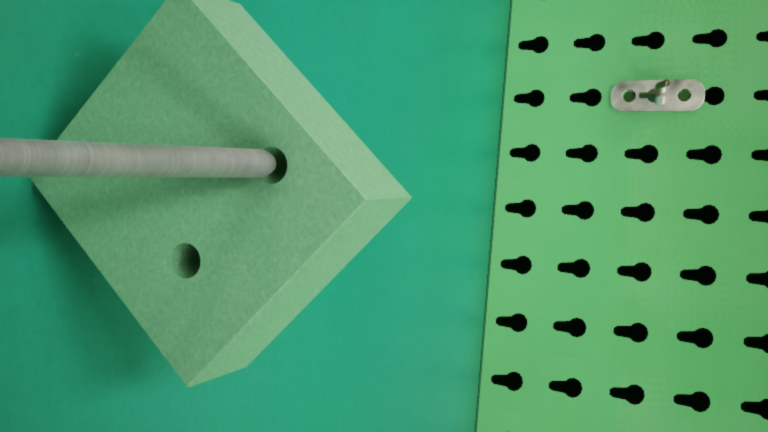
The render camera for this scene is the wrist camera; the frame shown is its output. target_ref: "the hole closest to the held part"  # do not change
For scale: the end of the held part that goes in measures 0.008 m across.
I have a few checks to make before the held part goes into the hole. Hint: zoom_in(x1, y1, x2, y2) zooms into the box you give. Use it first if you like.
zoom_in(190, 80, 320, 210)
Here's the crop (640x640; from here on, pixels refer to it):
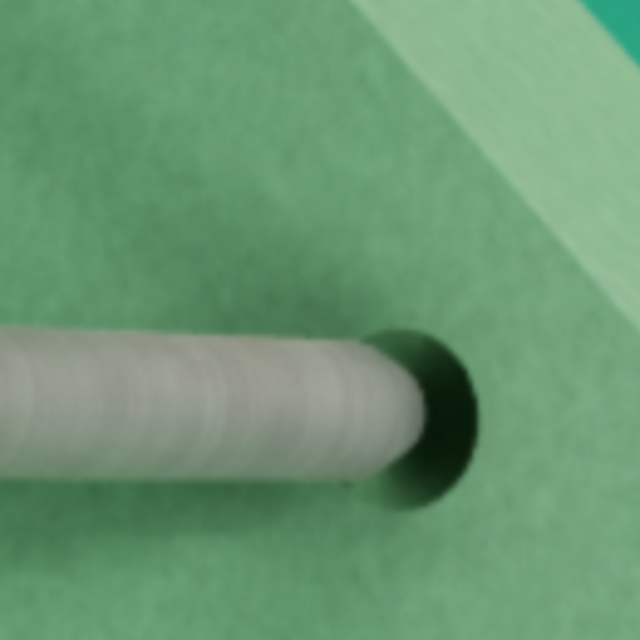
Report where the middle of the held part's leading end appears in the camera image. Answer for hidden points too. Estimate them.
(388, 411)
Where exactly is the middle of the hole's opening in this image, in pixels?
(398, 420)
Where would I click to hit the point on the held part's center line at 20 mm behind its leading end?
(156, 406)
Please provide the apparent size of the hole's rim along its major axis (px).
183
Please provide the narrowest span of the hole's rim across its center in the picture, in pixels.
158
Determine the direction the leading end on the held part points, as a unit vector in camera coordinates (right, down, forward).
[0.52, -0.03, 0.85]
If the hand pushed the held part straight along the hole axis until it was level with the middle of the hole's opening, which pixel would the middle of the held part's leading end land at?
(408, 412)
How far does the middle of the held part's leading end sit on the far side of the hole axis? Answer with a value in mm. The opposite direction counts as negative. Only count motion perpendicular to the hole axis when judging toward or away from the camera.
-1
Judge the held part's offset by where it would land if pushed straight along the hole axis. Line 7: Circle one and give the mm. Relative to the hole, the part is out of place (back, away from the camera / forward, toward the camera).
Forward, toward the camera, 1 mm
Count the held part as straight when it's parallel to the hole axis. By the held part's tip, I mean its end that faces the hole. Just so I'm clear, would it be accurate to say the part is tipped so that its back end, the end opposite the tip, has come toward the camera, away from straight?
No
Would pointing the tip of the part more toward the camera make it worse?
Yes
